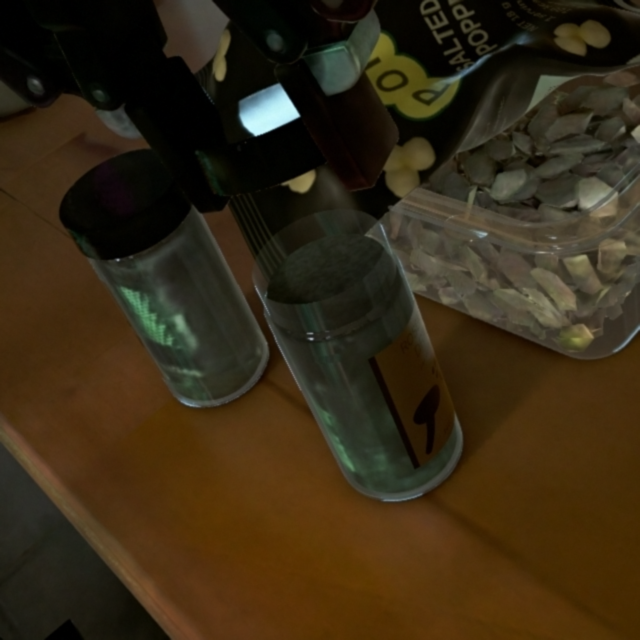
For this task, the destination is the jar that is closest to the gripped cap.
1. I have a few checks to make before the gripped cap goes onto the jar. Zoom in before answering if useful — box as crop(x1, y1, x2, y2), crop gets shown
crop(170, 60, 490, 380)
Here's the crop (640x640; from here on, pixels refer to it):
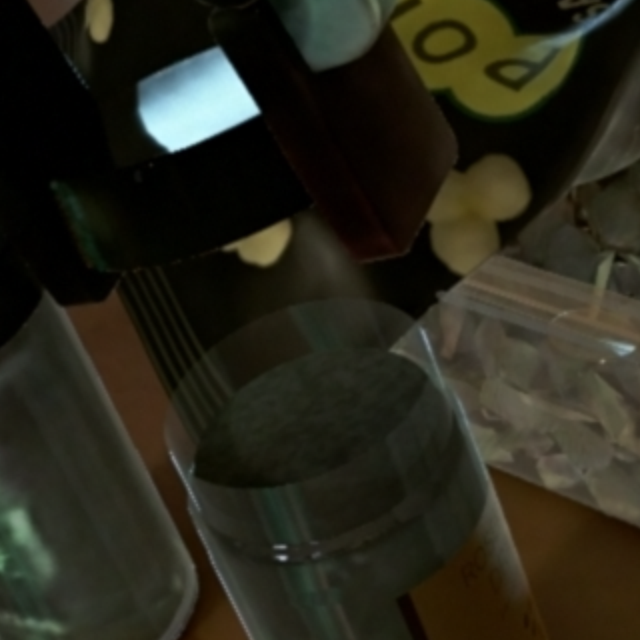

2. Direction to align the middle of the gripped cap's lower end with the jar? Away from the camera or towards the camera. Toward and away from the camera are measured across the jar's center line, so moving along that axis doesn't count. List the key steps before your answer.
Lower end at [235, 187], jar at [314, 432]
Gap along the axis ≈ 40.8 mm
Pushed straight on, it lands at [331, 416]
Its miss has a component of 8.2 px away from the camera
Scale that way ≈ 4.33 px/mm
Offset = 8.2 / 4.33 = 1.9 mm
Answer: towards

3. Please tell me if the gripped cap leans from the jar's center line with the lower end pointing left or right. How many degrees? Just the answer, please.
right, 1°

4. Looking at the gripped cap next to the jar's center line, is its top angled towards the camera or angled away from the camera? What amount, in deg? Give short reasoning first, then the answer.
If it were straight, the gripped cap would be seen about 59° from end-on
It's seen about 74° from end-on
Its top leans 74 - 59 = 15° away from the camera, so its lower end points towards the camera
Answer: away, 15°
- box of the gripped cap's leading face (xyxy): [78, 107, 395, 272]
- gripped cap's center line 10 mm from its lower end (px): [204, 117]
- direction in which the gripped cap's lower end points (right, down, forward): [0.37, 0.82, 0.43]
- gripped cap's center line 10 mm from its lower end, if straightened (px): [208, 124]
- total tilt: 15°
